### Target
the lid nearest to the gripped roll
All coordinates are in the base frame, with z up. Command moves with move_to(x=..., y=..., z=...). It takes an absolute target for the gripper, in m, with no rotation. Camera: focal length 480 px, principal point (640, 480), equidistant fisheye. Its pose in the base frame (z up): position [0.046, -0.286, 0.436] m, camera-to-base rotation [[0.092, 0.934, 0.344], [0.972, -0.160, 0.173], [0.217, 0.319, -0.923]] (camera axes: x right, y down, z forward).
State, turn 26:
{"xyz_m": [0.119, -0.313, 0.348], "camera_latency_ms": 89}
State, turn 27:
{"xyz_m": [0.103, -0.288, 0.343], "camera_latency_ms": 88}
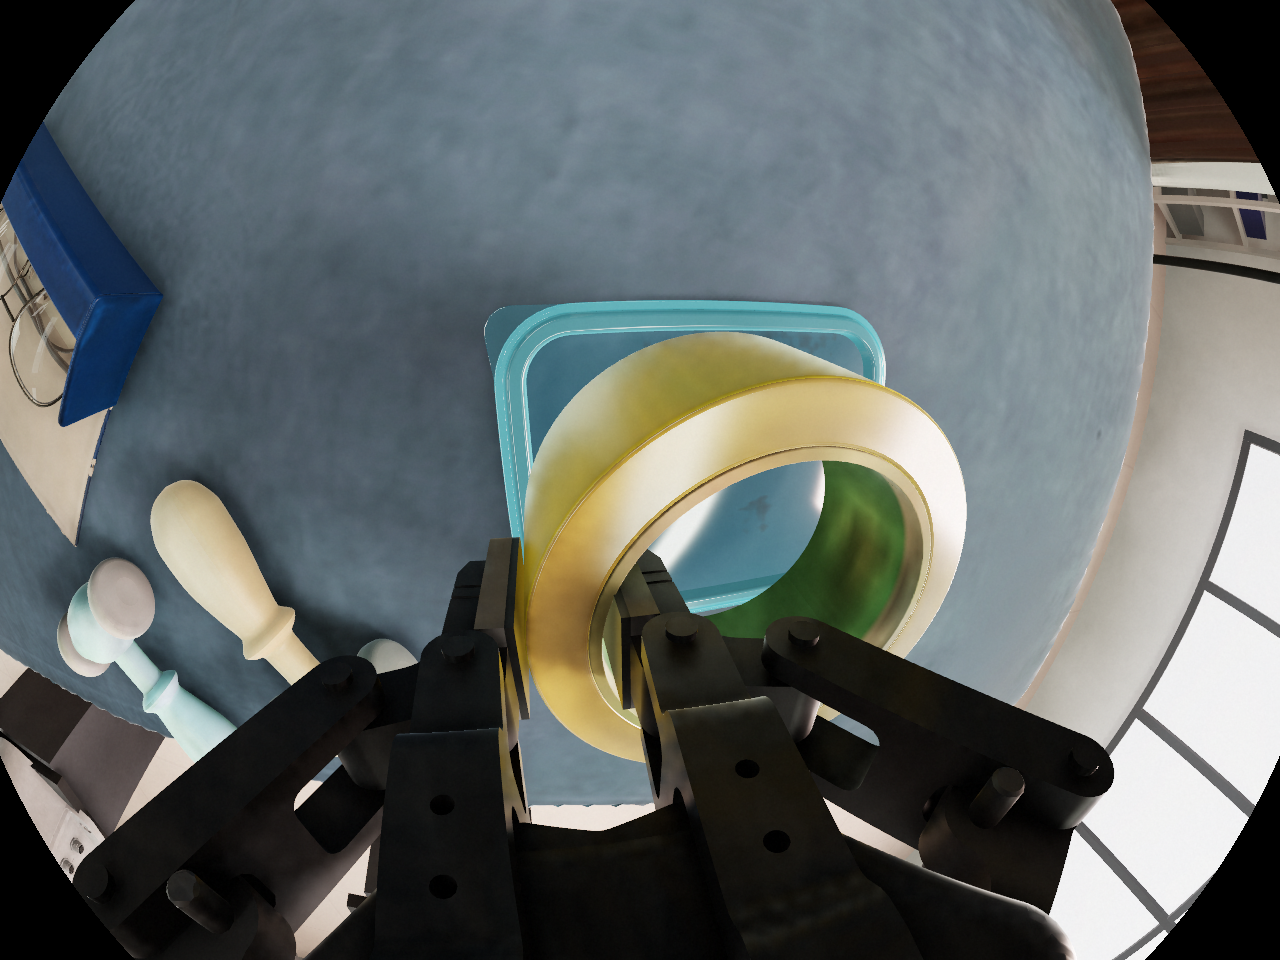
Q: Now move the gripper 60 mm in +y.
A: move_to(x=0.103, y=-0.228, z=0.343)

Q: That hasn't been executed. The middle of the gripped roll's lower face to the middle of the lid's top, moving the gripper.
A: move_to(x=0.100, y=-0.274, z=0.317)
